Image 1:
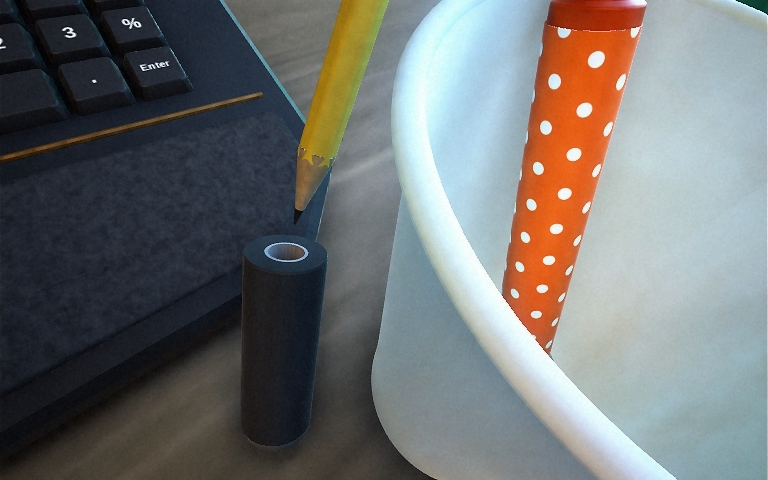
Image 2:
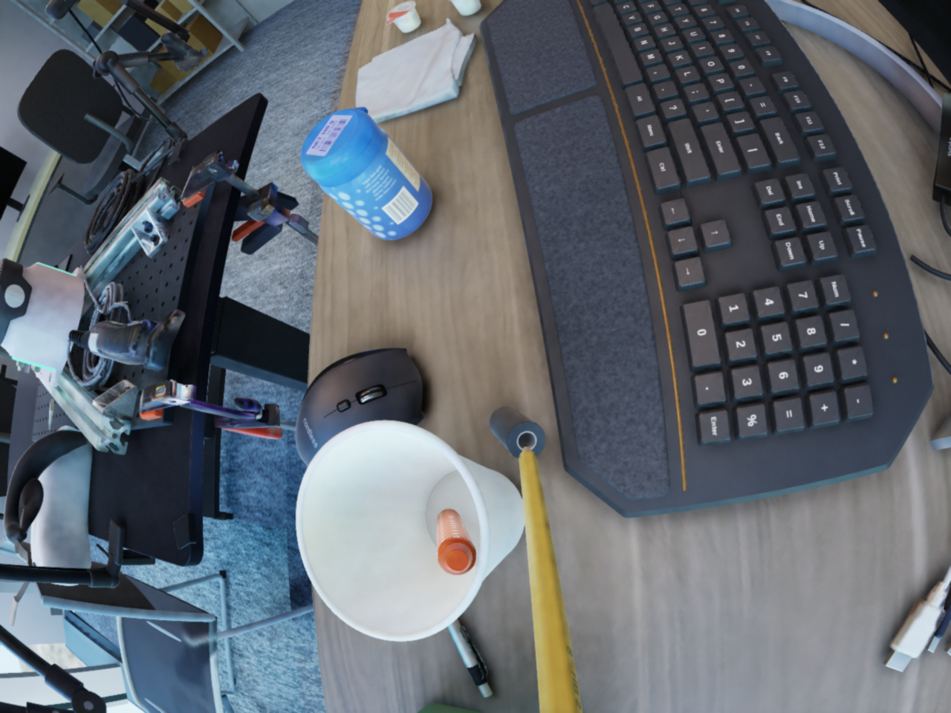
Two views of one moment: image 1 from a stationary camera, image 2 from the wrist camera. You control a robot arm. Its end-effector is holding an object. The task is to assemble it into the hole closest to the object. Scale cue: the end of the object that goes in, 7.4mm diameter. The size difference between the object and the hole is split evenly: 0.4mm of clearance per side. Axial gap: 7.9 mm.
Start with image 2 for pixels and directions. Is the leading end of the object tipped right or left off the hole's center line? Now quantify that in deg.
Right, 10.7°
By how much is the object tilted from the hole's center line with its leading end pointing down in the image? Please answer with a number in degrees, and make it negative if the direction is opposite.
-7.3
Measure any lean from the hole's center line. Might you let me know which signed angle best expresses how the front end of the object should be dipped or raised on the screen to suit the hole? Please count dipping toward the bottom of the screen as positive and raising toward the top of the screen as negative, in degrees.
+7.3°
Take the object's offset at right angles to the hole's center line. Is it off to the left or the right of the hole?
left
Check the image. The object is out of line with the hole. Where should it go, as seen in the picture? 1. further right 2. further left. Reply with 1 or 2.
1
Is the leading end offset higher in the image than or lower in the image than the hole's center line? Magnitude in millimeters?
0 mm
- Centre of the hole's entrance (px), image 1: (286,251)
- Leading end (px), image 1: (294,224)
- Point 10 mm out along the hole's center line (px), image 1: (289,210)
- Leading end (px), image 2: (525,445)
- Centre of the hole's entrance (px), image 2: (526,441)
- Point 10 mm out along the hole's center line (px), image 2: (532,445)
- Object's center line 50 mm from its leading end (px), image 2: (532,494)
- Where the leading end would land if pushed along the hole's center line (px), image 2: (521,441)
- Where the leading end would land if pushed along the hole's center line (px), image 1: (292,256)
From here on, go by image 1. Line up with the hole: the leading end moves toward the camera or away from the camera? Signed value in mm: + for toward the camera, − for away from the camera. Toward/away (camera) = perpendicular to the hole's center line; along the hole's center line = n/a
-2
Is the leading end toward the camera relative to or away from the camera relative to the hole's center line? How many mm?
Toward, 2 mm
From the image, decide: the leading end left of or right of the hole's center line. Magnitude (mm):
Right, 1 mm
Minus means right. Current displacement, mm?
-1 mm
